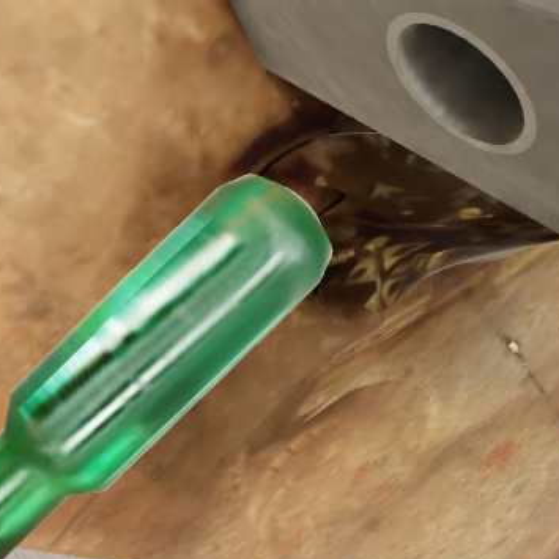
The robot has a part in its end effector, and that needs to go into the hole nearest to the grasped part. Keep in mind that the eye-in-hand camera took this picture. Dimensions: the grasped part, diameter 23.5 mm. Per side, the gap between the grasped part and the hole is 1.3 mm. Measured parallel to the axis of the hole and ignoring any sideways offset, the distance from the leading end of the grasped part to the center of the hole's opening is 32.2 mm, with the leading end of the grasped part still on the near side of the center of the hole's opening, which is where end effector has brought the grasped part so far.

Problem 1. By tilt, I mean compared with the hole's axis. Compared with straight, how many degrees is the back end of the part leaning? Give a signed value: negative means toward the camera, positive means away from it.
-5°

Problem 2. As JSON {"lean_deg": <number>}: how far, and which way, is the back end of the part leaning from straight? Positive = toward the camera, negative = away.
{"lean_deg": 5}

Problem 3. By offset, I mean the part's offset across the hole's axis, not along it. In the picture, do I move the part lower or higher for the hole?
Move it lower in the picture.

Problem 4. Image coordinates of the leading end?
x=299, y=205

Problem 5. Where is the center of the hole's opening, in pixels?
x=456, y=86

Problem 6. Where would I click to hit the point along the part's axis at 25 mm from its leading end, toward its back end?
x=195, y=306

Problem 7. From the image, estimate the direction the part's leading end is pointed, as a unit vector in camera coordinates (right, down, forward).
[0.72, -0.70, 0.03]

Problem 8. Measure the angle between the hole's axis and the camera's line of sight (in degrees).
65

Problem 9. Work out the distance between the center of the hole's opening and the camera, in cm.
13.6 cm

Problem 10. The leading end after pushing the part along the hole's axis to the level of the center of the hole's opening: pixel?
x=443, y=74

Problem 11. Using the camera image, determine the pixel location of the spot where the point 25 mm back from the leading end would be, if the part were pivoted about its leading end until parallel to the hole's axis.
x=191, y=303

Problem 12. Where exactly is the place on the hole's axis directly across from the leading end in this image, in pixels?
x=311, y=217
